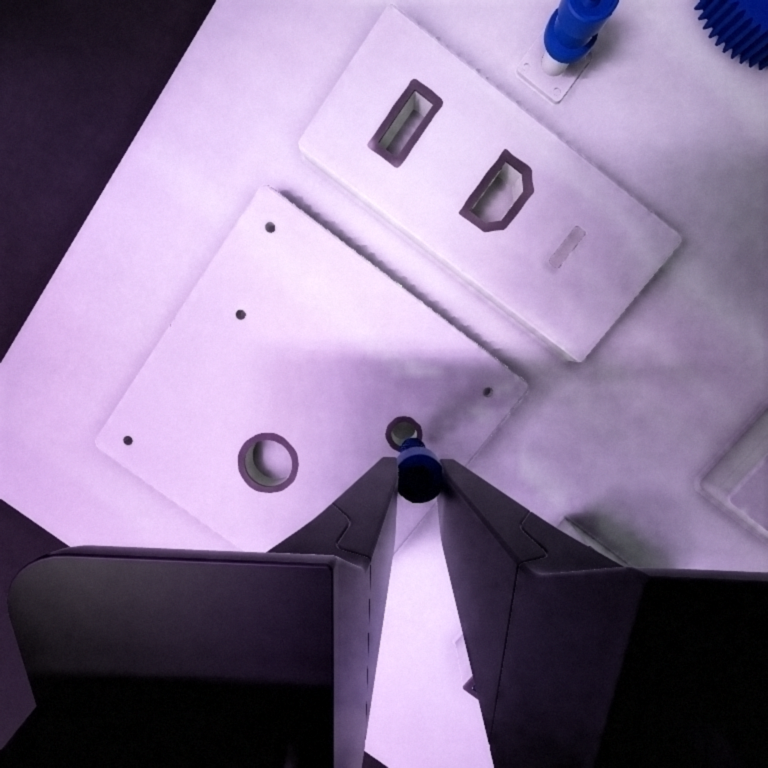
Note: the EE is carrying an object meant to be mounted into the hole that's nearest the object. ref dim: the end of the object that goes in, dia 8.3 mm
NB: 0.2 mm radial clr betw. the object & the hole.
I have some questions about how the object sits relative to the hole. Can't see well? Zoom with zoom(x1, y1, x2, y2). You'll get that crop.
zoom(350, 400, 460, 510)
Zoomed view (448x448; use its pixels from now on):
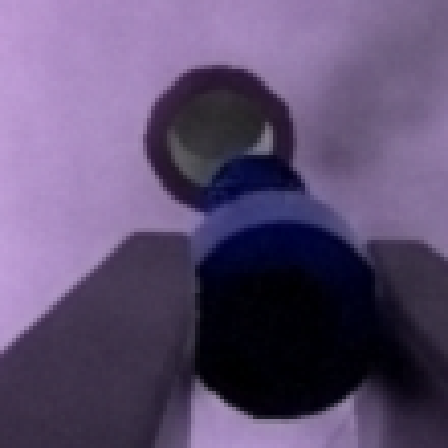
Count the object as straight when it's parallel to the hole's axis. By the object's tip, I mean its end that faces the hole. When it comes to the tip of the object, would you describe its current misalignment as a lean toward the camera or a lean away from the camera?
Away
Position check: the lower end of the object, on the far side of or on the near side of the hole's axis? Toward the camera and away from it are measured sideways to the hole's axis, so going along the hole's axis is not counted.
far side
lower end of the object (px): (255, 202)
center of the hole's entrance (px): (220, 141)
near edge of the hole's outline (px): (215, 90)
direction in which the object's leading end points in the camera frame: [0.01, -0.10, 1.00]
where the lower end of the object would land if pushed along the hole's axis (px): (252, 175)
